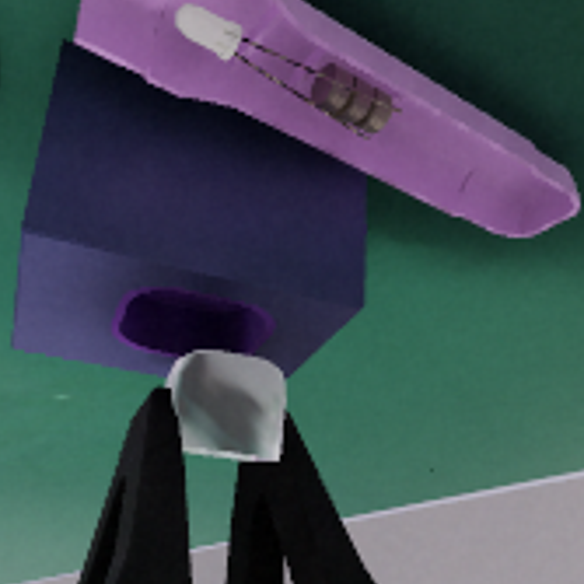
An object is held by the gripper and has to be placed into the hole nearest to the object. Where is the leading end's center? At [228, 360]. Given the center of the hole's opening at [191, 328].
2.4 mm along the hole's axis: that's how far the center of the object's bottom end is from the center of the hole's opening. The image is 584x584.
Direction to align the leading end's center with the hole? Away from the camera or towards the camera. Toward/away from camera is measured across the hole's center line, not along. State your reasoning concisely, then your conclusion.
Leading end at [228, 360], hole at [191, 328]
Gap along the axis ≈ 2.4 mm
Pushed straight in, it lands at [229, 347]
Its miss has a component of 15.3 px away from the camera
Scale that way ≈ 2.5 px/mm
Offset = 15.3 / 2.5 = 6.1 mm
Answer: towards
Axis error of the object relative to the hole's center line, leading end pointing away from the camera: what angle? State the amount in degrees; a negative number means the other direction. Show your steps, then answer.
Leading end at [228, 360]
10 mm back along its center line: [221, 416]
If it were straight, that would be at [224, 413]
The difference has a component of 4.6 px away from the camera
At about 1.96 px/mm, that's 4.6 / 1.96 = 2.3 mm
Its tail end leans asin(2.3 / 10) = 13° that way, so its leading end points towards the camera
Answer: -13
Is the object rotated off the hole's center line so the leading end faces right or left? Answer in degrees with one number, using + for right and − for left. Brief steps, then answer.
Leading end at [228, 360]
10 mm back along its center line: [221, 416]
If it were straight, that would be at [224, 413]
The difference has a component of 2.3 px left
At about 5.84 px/mm, that's 2.3 / 5.84 = 0.4 mm
Its tail end leans asin(0.4 / 10) = 2° that way, so its leading end points right
Answer: 2
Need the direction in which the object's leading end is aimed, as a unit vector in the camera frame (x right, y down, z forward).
[0.13, -0.98, 0.16]
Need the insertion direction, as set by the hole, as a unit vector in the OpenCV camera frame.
[0.07, -0.92, 0.38]
